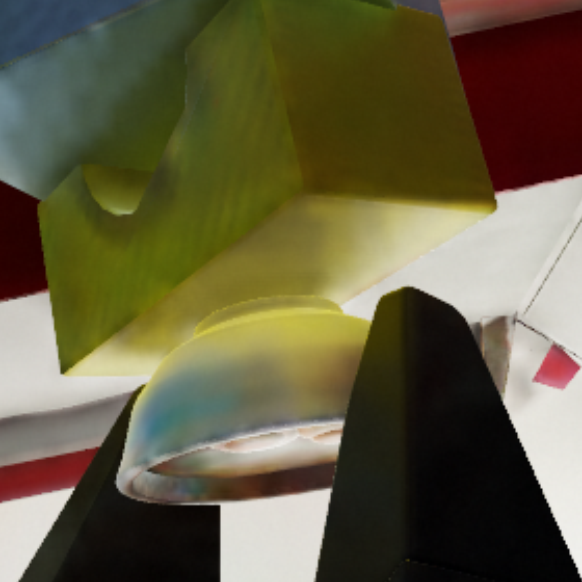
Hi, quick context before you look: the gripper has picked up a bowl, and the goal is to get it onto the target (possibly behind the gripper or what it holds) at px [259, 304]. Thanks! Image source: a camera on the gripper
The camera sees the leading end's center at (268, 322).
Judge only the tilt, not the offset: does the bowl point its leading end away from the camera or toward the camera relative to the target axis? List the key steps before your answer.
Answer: Leading end at (268, 322)
10 mm back along its center line: (280, 397)
If it were straight, that would be at (284, 397)
The difference has a component of 0.6 px toward the camera
At about 1.83 px/mm, that's 0.6 / 1.83 = 0.3 mm
Its rear end leans asin(0.3 / 10) = 2° that way, so its leading end points away from the camera
=> away

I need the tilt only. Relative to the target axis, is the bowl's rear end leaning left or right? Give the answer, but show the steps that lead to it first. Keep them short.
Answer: Leading end at (268, 322)
10 mm back along its center line: (280, 397)
If it were straight, that would be at (284, 397)
The difference has a component of 3.9 px left
At about 8.02 px/mm, that's 3.9 / 8.02 = 0.5 mm
Its rear end leans asin(0.5 / 10) = 3° that way, so its leading end points right
=> left

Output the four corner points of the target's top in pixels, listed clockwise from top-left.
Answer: (56, 379), (304, 189), (505, 212), (230, 376)

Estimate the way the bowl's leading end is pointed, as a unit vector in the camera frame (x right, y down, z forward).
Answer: [-0.15, -0.92, 0.37]

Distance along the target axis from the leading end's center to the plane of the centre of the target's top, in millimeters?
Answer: 1.9 mm

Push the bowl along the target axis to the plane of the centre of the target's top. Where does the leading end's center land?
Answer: (265, 308)

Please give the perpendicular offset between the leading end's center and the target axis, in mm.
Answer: 2.2
